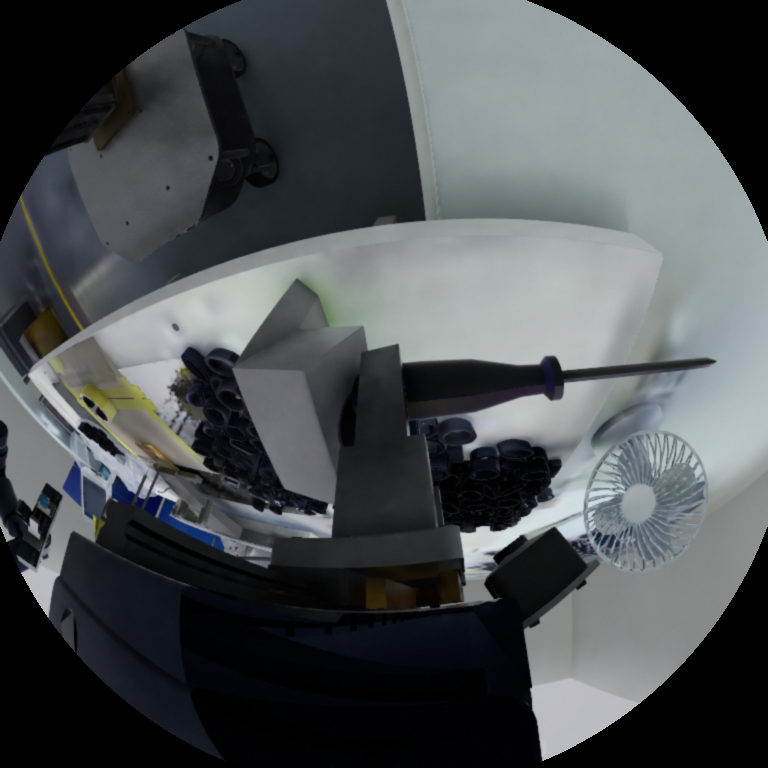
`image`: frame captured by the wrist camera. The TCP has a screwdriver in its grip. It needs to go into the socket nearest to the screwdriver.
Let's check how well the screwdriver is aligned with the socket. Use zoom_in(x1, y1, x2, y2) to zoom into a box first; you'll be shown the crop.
zoom_in(270, 270, 570, 570)
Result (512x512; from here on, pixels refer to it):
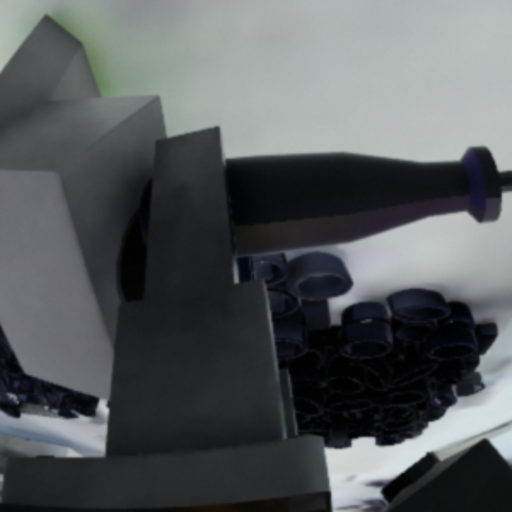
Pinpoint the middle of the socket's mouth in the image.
[148, 258]
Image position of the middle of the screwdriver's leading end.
[154, 214]
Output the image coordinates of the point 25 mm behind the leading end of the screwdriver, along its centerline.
[241, 207]
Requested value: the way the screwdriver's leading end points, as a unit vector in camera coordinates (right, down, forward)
[-0.94, 0.09, 0.33]
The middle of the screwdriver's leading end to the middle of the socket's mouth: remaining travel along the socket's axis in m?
0.001 m
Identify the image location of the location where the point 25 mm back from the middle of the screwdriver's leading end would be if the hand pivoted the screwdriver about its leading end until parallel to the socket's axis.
[240, 221]
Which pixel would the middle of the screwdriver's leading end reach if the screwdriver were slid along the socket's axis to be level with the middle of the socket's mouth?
[150, 214]
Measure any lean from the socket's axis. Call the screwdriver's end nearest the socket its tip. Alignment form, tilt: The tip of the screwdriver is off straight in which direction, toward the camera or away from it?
The tip is off straight by 2° toward the camera.
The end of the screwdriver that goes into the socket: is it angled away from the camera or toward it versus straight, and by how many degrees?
Toward the camera, 2°
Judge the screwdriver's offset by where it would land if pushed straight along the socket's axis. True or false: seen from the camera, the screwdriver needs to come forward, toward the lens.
False
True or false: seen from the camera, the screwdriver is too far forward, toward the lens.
True
